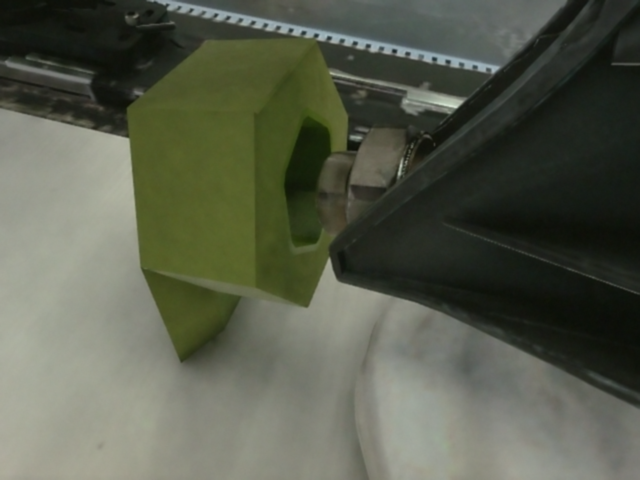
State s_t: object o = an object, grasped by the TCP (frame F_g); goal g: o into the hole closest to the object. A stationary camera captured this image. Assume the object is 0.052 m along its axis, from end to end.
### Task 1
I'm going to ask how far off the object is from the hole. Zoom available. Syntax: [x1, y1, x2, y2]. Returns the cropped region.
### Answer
[170, 70, 430, 330]
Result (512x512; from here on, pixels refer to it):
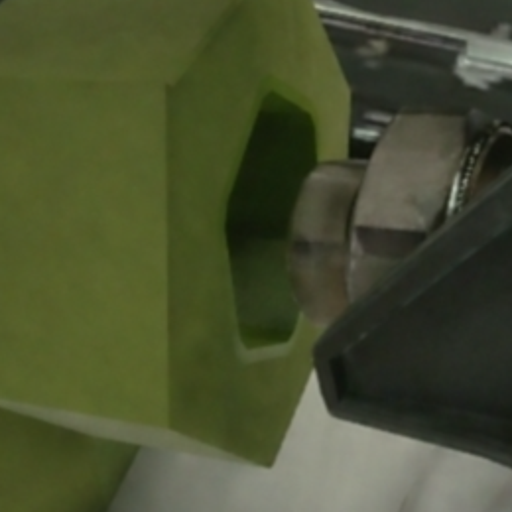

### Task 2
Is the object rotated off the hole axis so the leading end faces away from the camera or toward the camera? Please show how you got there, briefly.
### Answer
Leading end at [322, 240]
10 mm back along its center line: [379, 246]
If it were straight, that would be at [382, 245]
The difference has a component of 2.3 px toward the camera
At about 1.51 px/mm, that's 2.3 / 1.51 = 1.5 mm
Its back end leans asin(1.5 / 10) = 9° that way, so its leading end points away from the camera
Final answer: away

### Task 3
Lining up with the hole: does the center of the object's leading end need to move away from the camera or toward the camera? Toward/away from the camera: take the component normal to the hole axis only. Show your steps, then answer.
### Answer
Leading end at [322, 240], hole at [280, 225]
Gap along the axis ≈ 8.9 mm
Pushed straight in, it lands at [271, 235]
Its miss has a component of 8.4 px toward the camera
Scale that way ≈ 2.12 px/mm
Offset = 8.4 / 2.12 = 4.0 mm
Final answer: away

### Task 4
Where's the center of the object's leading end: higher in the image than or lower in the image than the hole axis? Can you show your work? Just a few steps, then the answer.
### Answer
Leading end at [322, 240], hole at [280, 225]
Gap along the axis ≈ 8.9 mm
Pushed straight in, it lands at [271, 235]
Its miss has a component of 10.5 px down in the image
Scale that way ≈ 6.03 px/mm
Offset = 10.5 / 6.03 = 1.7 mm
Final answer: lower
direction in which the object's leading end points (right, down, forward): [-0.88, -0.14, 0.46]
